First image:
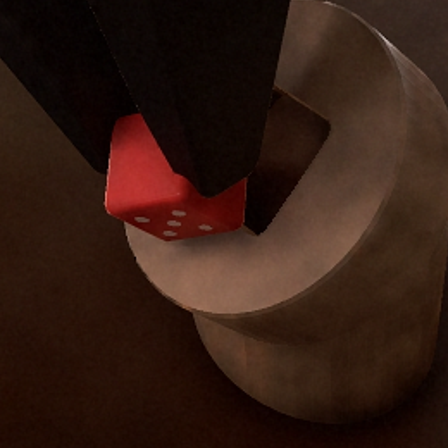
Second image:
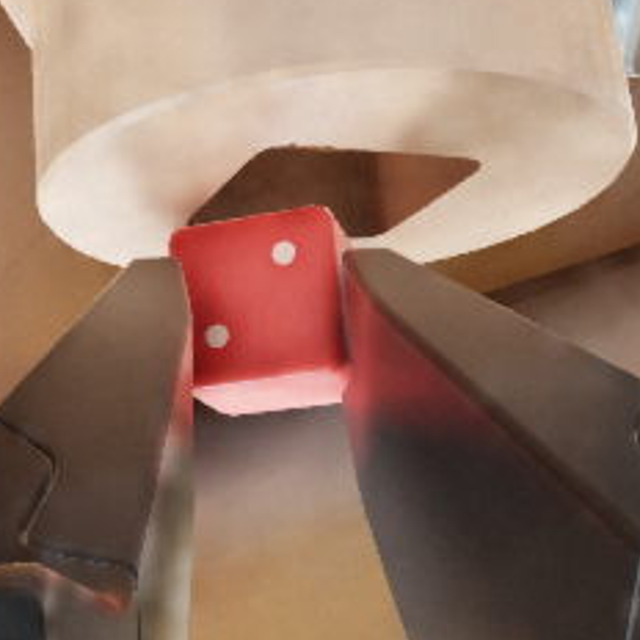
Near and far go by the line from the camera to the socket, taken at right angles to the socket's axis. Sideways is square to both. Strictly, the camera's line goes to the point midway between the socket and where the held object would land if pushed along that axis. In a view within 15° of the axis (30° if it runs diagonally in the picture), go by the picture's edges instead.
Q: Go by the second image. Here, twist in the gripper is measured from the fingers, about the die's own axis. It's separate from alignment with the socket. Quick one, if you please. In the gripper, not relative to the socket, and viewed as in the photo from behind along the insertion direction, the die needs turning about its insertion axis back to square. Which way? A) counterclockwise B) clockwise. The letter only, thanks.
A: B
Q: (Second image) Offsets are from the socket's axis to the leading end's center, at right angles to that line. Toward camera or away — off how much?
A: 6 mm away from the camera.
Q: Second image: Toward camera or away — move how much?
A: 6 mm toward the camera.
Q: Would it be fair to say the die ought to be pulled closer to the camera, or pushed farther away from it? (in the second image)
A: pulled
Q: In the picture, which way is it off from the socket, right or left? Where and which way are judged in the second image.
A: left
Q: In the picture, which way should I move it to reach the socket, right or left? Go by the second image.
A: right
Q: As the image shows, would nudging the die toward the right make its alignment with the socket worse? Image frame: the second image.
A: No
